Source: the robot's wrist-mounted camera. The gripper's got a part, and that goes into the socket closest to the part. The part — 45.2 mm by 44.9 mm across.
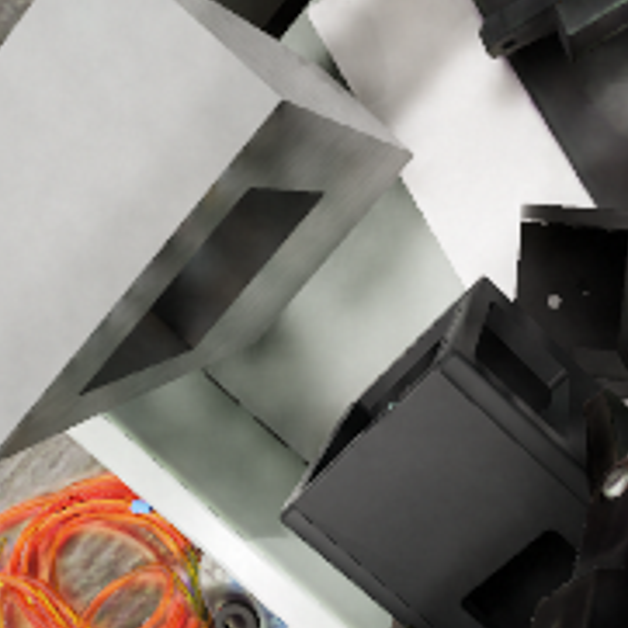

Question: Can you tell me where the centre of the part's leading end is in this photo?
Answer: [388, 384]
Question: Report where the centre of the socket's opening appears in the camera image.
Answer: [216, 282]
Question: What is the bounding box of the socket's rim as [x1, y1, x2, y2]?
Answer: [76, 187, 326, 396]
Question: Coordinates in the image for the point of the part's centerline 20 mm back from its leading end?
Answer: [465, 454]
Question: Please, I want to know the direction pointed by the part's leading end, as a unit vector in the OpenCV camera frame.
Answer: [-0.72, -0.68, -0.15]
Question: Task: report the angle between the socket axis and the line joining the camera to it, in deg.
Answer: 77°
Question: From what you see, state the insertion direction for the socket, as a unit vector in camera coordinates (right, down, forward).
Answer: [-0.74, -0.67, -0.04]
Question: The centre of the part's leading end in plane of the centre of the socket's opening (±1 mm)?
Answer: No
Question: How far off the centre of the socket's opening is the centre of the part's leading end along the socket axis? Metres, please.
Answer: 0.038 m
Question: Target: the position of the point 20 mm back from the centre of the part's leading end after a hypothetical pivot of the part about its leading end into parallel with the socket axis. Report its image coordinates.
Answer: [467, 455]
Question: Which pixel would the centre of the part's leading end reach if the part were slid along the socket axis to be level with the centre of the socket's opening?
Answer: [235, 246]
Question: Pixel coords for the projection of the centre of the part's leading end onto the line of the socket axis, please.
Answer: [362, 412]
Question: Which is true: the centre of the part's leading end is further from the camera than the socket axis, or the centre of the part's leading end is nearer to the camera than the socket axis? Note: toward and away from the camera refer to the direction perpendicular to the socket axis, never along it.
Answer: Nearer
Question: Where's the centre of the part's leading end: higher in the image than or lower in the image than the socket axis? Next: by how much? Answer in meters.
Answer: Higher, 0.007 m
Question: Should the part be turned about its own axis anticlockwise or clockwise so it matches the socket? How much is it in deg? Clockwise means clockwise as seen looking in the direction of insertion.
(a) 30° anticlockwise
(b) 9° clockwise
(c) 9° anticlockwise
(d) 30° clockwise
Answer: b
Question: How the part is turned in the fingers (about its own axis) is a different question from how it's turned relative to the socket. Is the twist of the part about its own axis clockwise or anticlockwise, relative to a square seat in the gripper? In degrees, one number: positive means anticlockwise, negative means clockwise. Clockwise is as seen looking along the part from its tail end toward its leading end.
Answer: 1
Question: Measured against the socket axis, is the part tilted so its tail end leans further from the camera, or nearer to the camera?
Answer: Further
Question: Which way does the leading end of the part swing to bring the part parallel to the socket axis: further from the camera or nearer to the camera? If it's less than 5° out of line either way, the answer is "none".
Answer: Further
